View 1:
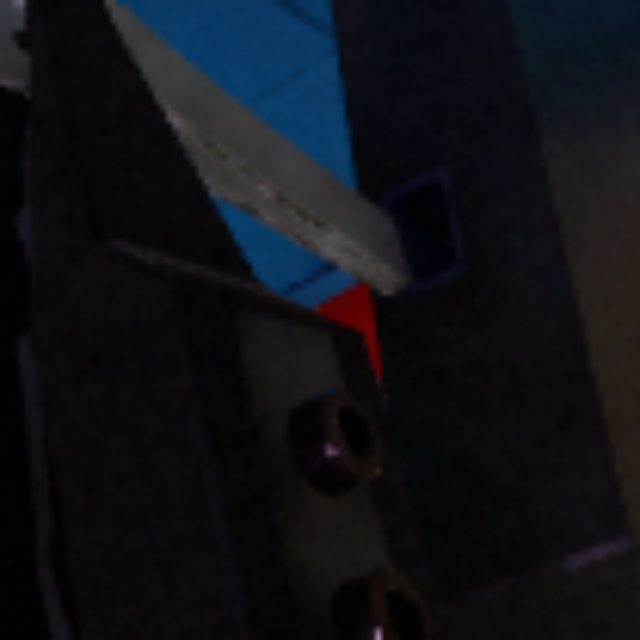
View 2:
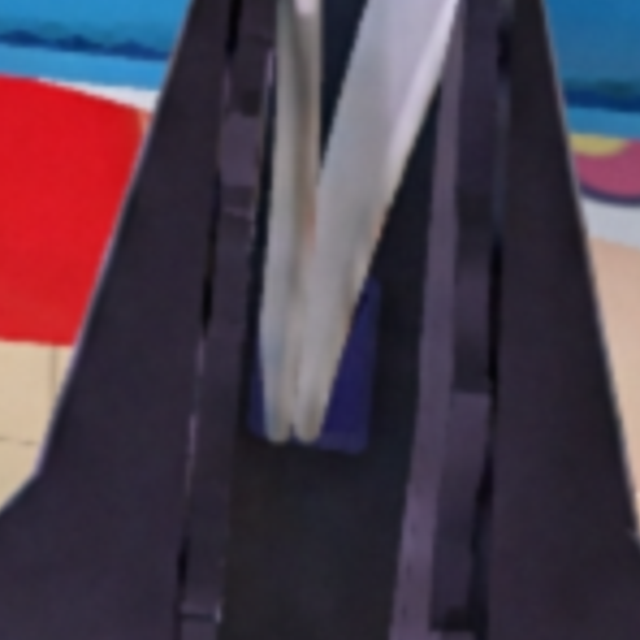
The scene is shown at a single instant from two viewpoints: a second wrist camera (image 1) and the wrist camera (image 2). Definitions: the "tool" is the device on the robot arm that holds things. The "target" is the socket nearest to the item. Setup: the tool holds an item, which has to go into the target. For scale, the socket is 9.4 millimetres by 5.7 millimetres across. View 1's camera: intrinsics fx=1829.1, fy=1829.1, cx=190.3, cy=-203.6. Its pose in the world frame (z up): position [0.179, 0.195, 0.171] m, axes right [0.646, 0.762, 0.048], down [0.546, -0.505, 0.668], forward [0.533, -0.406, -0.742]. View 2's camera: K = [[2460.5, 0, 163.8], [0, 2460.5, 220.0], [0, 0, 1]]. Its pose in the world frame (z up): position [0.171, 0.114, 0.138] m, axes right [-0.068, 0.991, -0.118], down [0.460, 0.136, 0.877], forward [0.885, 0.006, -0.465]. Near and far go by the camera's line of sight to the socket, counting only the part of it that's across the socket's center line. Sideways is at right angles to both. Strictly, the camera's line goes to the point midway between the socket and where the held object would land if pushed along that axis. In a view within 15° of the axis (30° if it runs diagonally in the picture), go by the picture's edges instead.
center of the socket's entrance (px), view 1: (422, 231)
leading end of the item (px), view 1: (389, 257)
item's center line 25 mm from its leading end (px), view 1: (196, 125)
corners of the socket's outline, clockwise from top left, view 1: (388, 200), (441, 176), (457, 265), (402, 289)
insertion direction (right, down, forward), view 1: [0.59, 0.58, 0.56]
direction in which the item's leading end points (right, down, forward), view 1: [0.67, 0.55, 0.50]
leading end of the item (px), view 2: (288, 381)
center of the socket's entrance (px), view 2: (315, 354)
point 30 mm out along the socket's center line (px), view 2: (437, 101)
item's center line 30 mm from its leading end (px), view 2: (341, 96)
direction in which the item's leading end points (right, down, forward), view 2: [-0.04, 0.49, 0.87]
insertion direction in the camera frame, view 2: [-0.14, 0.45, 0.88]
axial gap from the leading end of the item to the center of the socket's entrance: 3.4 mm
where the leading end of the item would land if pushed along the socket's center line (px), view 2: (277, 405)
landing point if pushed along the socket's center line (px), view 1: (409, 274)

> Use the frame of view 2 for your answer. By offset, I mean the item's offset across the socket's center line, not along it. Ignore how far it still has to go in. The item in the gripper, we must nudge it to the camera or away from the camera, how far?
Away from the camera, 4.0 mm.

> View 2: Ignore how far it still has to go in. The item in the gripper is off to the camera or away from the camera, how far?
To the camera, 4.0 mm.

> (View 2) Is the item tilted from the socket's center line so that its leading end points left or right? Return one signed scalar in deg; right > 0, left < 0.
+6

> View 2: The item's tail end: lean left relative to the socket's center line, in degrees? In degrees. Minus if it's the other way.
+6

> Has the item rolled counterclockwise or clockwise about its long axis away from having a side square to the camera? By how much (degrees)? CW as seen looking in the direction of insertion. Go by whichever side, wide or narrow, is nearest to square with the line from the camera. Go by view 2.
counterclockwise, 13°

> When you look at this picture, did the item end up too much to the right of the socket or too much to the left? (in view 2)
left

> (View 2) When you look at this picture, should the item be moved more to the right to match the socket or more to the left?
right

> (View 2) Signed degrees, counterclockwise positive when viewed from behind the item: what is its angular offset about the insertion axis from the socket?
+9

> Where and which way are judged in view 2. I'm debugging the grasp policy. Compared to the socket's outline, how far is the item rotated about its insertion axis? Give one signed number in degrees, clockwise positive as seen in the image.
-9°

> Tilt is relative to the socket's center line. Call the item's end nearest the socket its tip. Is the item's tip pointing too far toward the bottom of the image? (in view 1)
No

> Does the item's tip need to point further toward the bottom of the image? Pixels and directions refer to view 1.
Yes
